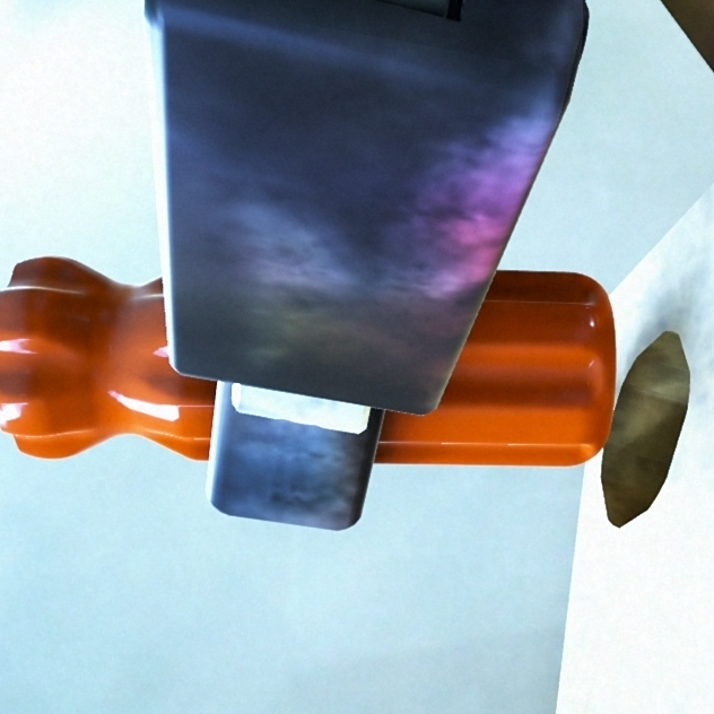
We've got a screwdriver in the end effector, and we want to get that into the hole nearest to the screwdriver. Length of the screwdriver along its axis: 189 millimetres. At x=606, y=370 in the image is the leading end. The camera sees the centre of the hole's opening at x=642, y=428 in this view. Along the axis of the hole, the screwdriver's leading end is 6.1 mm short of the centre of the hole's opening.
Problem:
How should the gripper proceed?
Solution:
Swing the screwdriver's rear end 15° toward the top of the picture and 10° toward the viewer, pivoting on its leading end. Shift the screwdriver 7 mm toward the bottom of the picture and 6 mm toward the viewer. Then slide it straight in.
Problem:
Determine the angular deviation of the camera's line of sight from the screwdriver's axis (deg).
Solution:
82°
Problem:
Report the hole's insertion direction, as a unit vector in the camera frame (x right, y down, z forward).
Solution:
[0.92, 0.26, 0.29]
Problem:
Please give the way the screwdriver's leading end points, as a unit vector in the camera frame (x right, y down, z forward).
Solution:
[0.99, 0.02, 0.11]
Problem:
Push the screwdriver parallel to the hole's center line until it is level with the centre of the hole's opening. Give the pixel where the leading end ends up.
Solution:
x=642, y=380
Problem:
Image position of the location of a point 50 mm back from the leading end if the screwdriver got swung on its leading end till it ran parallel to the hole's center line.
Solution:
x=282, y=274
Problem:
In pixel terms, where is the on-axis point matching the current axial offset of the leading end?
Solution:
x=605, y=418
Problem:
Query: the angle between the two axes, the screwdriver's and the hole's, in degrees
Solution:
18°
